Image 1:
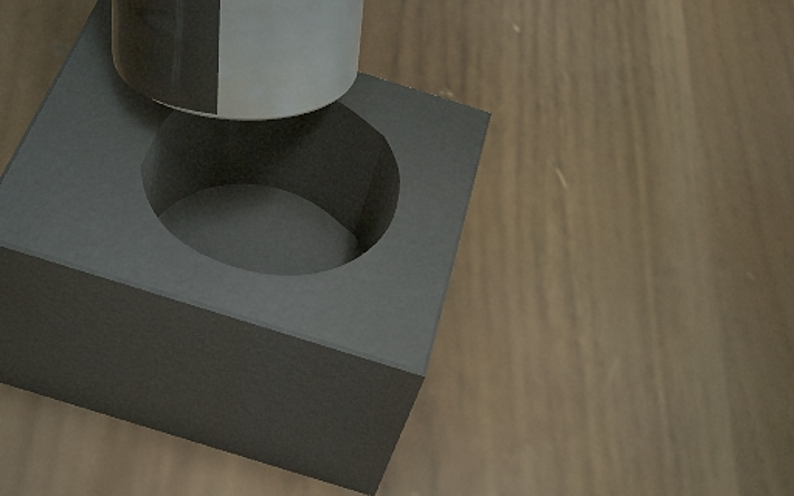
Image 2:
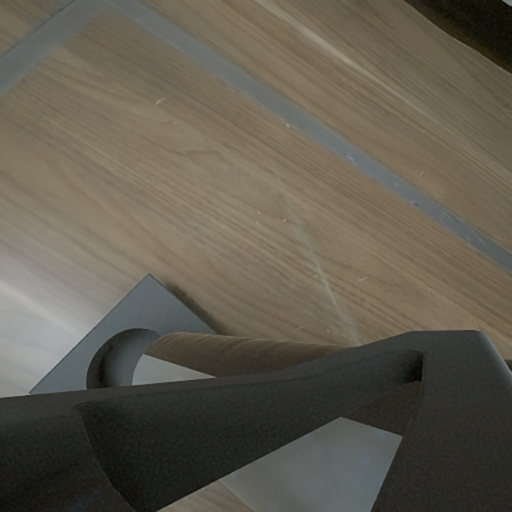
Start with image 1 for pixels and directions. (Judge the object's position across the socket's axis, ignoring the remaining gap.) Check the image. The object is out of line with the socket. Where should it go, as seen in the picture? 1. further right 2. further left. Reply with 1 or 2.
1
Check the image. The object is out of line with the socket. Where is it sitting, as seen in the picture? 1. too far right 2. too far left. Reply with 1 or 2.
2
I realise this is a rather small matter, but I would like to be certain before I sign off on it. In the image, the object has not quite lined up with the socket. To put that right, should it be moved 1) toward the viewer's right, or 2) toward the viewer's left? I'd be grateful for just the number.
1
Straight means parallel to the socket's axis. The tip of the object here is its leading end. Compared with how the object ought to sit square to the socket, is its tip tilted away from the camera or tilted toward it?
Toward it
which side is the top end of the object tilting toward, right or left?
left
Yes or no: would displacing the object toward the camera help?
Yes
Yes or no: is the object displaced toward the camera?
No
